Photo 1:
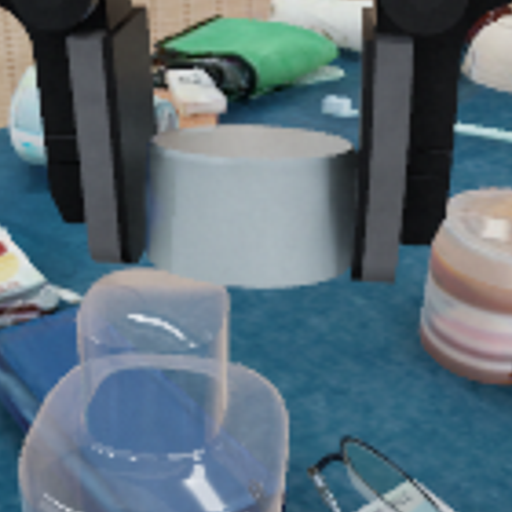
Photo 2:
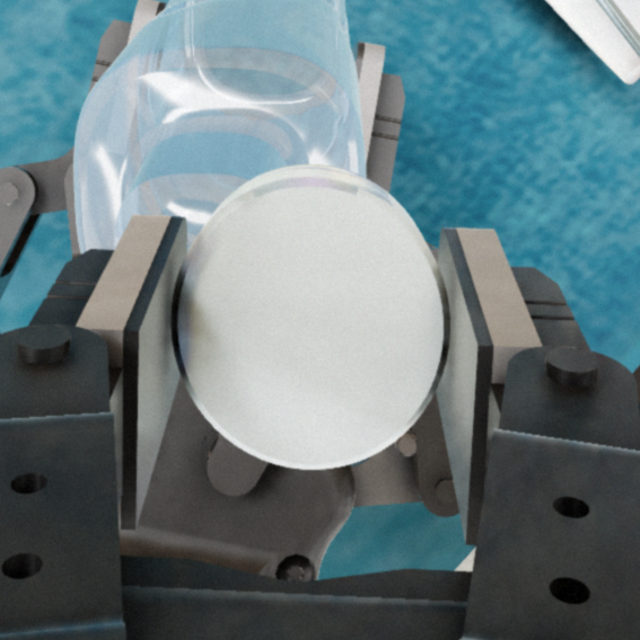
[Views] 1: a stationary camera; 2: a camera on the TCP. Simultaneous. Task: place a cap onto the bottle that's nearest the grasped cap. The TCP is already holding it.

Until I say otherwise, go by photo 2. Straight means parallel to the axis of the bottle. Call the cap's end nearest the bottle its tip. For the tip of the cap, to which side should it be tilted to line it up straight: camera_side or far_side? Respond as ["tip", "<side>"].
["tip", "camera_side"]

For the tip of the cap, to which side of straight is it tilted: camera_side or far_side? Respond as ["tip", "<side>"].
["tip", "far_side"]

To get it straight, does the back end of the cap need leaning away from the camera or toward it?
Away from the camera

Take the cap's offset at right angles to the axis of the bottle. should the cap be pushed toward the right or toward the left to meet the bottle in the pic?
toward the left

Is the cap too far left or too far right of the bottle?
right

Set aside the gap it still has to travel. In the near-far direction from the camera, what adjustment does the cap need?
Move it farther from the camera.
